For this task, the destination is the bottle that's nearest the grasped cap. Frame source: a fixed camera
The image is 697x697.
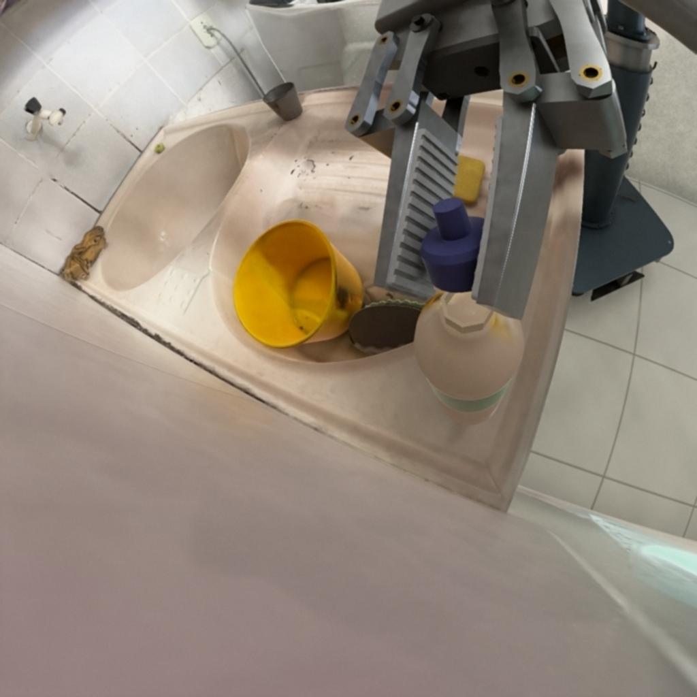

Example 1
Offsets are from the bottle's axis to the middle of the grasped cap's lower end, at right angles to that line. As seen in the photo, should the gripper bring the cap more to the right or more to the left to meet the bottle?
It should bring it more to the left.
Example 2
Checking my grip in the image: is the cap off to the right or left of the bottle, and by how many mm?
Right, 1 mm
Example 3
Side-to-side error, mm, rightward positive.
1 mm
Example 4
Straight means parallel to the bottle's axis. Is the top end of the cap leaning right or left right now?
Left
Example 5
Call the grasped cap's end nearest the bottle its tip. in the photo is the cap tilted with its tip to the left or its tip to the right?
right
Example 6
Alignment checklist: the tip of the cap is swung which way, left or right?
right
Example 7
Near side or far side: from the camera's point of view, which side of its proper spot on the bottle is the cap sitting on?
Far side
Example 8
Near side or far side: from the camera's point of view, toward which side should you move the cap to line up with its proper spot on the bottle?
Near side
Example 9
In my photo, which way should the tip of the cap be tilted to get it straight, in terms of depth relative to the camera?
Away from the camera
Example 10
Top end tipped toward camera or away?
away
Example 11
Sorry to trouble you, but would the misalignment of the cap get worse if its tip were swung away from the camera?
No
